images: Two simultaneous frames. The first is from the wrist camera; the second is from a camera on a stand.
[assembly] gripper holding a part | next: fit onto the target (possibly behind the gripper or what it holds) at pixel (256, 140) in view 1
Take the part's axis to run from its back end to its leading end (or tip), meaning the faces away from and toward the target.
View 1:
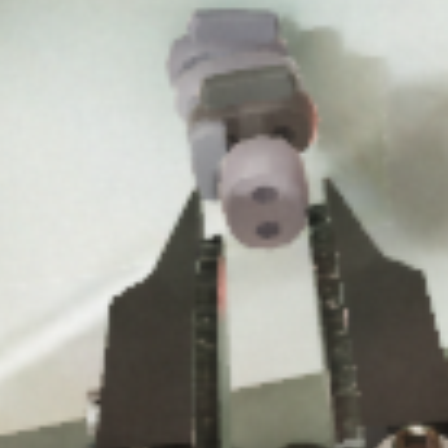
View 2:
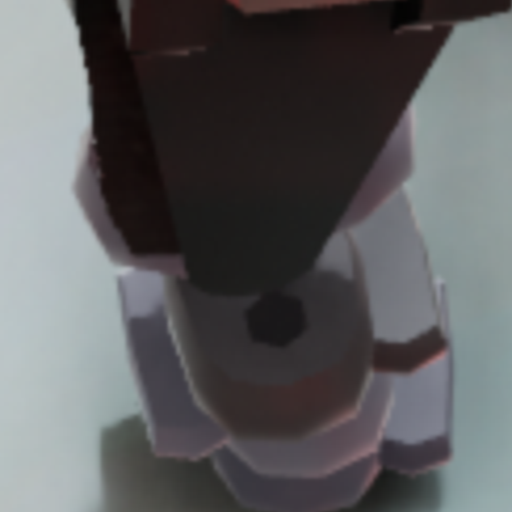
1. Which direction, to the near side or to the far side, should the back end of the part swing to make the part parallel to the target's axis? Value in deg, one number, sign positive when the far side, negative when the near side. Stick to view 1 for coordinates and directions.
-8

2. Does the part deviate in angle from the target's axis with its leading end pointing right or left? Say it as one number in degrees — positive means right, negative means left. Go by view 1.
7

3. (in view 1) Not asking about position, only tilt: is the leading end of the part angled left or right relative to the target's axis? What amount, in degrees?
7° right

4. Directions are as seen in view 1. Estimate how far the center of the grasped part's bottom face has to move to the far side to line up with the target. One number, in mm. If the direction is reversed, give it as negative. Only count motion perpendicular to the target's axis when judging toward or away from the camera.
0
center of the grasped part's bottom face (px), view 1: (263,176)
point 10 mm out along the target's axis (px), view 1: (265,180)
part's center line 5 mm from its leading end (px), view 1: (265,201)
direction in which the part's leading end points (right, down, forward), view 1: [-0.08, -0.66, 0.74]
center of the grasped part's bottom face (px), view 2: (256,189)
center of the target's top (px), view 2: (263,264)
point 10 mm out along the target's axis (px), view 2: (256,181)
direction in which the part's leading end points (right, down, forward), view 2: [0.26, 0.53, 0.81]
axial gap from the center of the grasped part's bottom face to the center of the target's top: 9 mm
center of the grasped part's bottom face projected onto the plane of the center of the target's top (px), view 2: (262,262)
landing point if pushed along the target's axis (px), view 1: (255,140)
